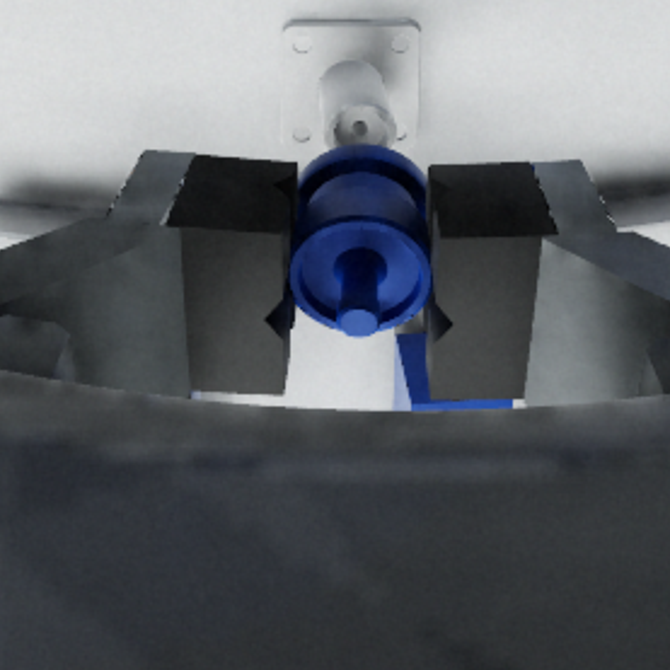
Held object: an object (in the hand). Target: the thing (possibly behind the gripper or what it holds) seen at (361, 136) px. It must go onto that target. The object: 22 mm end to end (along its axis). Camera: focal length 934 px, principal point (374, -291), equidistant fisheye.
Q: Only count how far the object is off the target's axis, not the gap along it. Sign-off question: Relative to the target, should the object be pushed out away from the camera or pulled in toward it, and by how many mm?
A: In toward the camera, 3 mm
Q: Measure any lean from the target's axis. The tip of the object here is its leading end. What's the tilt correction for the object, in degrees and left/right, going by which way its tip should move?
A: 6° left
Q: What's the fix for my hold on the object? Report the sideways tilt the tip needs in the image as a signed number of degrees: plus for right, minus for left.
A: -6°
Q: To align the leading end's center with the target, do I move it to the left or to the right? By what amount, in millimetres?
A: Right, 1 mm
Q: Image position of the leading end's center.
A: (362, 202)
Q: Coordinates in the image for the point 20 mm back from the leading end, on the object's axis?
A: (359, 309)
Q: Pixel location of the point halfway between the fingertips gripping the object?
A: (361, 218)
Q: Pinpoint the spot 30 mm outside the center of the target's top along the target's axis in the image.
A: (392, 273)
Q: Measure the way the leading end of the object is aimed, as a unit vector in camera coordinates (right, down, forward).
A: [0.00, 0.03, 1.00]
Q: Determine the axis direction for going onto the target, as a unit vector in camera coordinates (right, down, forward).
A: [-0.10, 0.04, 0.99]
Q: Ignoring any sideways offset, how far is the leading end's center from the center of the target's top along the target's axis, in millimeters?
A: 10 mm
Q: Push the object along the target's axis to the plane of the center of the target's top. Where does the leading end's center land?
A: (354, 164)
